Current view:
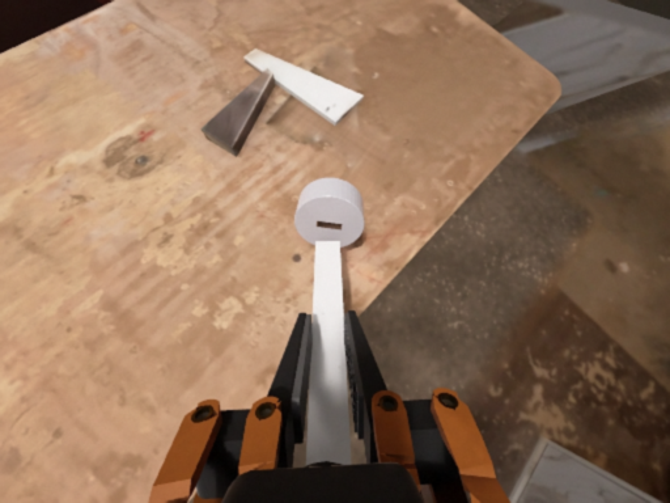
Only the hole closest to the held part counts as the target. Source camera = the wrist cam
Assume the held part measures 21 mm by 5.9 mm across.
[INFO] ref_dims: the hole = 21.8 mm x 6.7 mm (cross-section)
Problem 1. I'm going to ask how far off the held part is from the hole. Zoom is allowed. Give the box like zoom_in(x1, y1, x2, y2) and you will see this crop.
zoom_in(250, 190, 400, 340)
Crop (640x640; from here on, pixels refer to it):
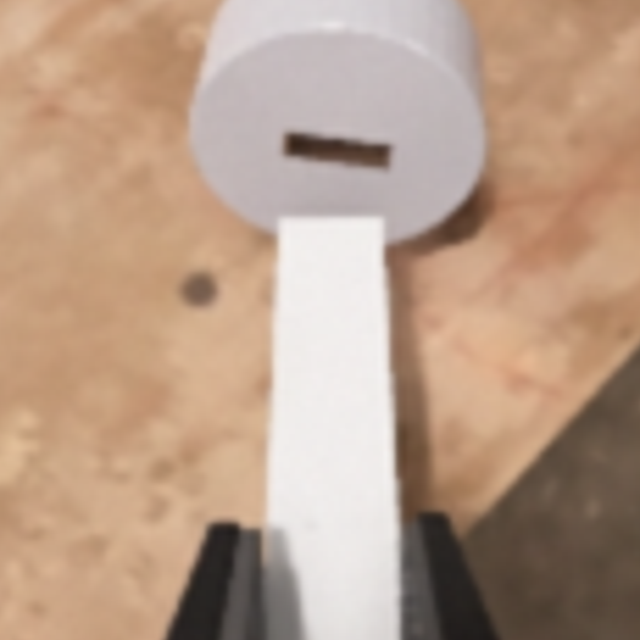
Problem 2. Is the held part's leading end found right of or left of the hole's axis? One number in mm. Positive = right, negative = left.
0.2
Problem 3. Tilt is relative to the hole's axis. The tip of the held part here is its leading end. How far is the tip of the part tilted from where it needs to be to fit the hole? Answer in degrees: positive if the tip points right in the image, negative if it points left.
-4°
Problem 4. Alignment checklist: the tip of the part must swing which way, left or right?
right
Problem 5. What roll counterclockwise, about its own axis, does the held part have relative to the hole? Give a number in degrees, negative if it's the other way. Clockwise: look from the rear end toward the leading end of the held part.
8
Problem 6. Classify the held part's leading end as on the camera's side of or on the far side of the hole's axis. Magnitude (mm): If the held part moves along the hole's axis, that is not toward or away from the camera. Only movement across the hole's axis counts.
camera's side, 0.7 mm
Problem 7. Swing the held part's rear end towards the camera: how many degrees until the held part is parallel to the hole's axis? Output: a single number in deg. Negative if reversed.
0
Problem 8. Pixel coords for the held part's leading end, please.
[331, 227]
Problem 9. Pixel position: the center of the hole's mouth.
[337, 150]
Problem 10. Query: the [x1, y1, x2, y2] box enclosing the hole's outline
[287, 133, 387, 168]
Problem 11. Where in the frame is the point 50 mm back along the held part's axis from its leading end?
[332, 438]
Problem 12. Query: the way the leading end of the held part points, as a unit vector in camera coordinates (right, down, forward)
[-0.02, -0.75, 0.66]
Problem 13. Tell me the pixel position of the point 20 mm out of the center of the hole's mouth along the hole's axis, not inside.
[331, 215]
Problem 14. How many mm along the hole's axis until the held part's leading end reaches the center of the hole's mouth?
24.0 mm
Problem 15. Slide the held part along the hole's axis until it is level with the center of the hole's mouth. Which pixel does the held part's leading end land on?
[338, 148]
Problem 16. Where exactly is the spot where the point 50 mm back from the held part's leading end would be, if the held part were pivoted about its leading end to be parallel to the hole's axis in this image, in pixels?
[312, 438]
